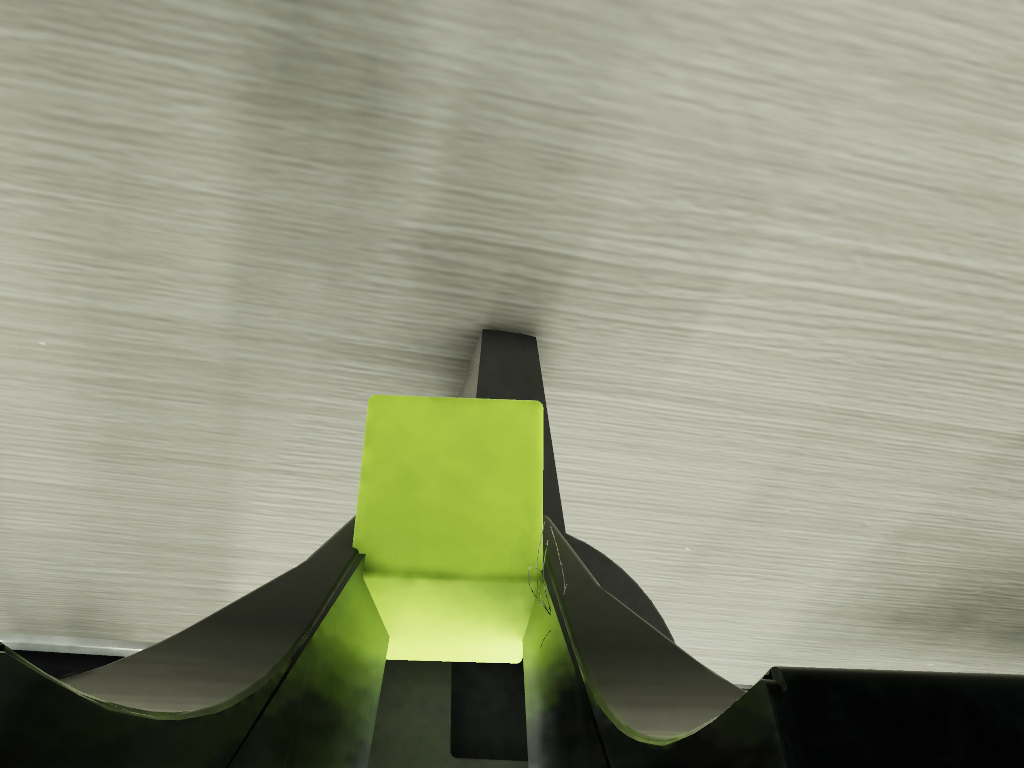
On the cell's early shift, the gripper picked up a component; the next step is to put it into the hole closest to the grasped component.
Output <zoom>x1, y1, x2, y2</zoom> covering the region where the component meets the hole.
<zoom>250, 268, 750, 768</zoom>
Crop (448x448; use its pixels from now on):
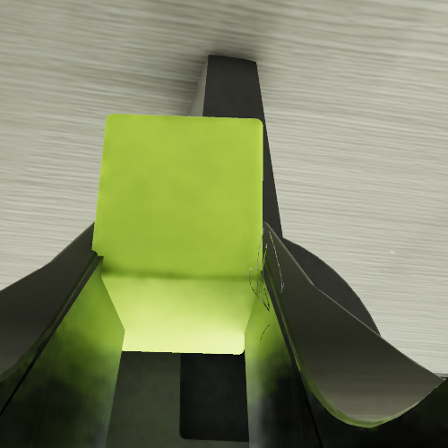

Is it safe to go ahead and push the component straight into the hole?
No. Swing the component's tail end 12° right and 9° up in the image, pivoting on its leading end. Move the component 20.0 mm right and 5.5 mm down in the image. Then slide it straight in.
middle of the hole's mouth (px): x=242, y=371
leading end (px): x=184, y=287
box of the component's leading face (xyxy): [118, 224, 245, 355]
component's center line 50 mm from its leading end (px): x=180, y=193
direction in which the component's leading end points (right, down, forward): [-0.04, 0.48, 0.88]
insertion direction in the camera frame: [-0.26, 0.59, 0.77]
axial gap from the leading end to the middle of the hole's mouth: 28.9 mm
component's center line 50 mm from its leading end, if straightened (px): x=252, y=153
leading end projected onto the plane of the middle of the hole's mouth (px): x=158, y=339
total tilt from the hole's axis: 15°
